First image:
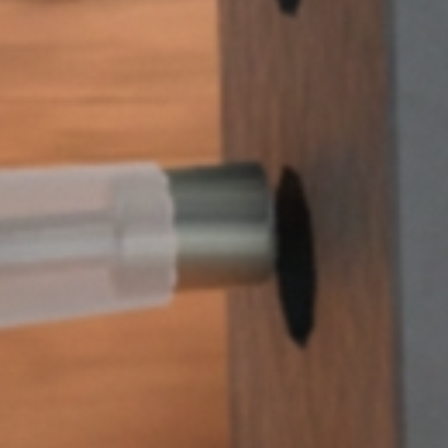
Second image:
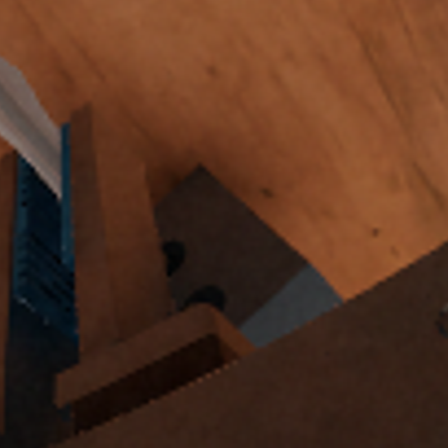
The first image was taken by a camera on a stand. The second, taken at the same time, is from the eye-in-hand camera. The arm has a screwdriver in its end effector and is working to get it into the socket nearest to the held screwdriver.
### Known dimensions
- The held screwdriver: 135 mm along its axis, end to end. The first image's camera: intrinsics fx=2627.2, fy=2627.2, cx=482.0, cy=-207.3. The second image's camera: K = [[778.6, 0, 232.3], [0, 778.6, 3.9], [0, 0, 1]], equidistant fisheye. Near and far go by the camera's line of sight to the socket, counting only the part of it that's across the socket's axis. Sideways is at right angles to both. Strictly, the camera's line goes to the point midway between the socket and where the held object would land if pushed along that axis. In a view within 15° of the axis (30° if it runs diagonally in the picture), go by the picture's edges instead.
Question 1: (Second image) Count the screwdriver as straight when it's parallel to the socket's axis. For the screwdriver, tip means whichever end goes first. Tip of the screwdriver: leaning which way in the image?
Left
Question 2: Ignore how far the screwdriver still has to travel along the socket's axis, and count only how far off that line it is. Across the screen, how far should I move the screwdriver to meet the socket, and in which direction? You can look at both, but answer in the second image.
3 mm to the right
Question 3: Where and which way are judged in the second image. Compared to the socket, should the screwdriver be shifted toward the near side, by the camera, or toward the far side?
Toward the far side, 3 mm.
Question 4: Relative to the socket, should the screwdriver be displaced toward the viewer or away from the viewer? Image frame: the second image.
Away from the viewer
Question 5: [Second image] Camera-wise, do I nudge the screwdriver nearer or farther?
farther
